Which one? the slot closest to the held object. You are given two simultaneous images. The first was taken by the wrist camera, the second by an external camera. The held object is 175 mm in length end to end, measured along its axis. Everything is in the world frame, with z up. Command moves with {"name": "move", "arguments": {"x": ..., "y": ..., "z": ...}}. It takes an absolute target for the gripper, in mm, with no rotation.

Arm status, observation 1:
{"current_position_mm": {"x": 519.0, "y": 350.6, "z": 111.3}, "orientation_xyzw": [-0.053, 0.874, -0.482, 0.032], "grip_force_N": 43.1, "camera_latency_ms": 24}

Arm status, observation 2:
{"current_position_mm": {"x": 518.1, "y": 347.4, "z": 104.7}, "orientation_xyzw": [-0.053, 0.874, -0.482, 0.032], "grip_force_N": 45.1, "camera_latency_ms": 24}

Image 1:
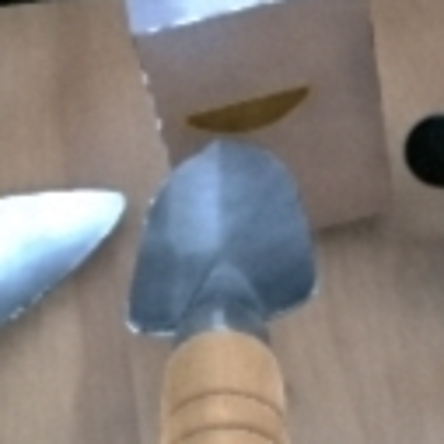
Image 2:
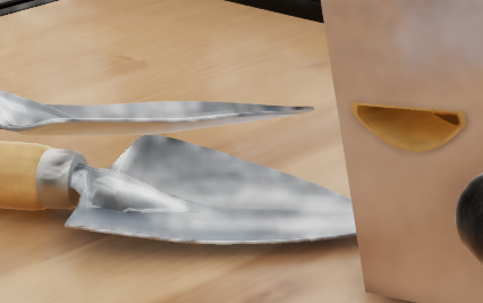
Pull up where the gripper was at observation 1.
{"x": 519.0, "y": 350.6, "z": 111.3}
